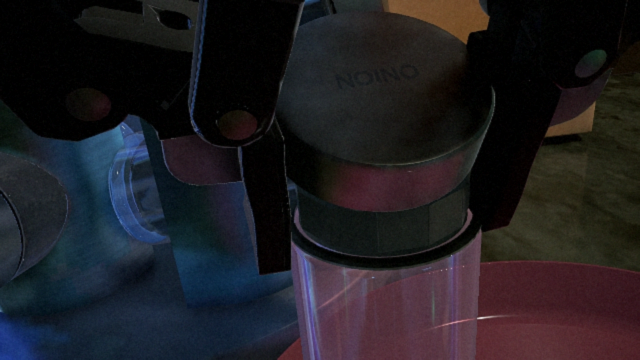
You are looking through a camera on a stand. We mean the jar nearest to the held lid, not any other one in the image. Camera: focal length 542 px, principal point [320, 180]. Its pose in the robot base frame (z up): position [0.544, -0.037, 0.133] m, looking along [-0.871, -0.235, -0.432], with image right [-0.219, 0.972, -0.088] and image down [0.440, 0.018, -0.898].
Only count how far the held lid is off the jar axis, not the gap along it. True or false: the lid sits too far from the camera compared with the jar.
False
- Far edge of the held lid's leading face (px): [374, 56]
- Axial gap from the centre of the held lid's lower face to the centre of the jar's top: 11 mm
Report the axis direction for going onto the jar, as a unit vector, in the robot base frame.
[0.00, 0.00, -1.00]
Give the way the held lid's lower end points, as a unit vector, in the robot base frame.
[-0.41, -0.20, -0.89]
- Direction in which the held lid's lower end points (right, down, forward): [-0.03, 0.62, 0.79]
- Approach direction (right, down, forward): [0.09, 0.90, 0.43]
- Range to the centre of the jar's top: 11.7 cm
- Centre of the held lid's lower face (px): [370, 125]
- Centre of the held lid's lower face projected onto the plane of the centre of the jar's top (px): [373, 172]
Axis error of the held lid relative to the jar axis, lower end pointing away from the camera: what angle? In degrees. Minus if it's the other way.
+26
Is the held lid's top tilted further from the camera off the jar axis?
No
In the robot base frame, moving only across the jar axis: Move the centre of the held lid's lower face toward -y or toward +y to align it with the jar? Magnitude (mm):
+y, 1 mm
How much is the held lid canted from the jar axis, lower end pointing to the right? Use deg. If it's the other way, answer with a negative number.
-8
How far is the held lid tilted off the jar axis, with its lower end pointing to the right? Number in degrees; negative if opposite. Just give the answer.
-8
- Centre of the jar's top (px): [380, 169]
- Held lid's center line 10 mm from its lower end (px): [376, 88]
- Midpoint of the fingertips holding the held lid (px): [373, 219]
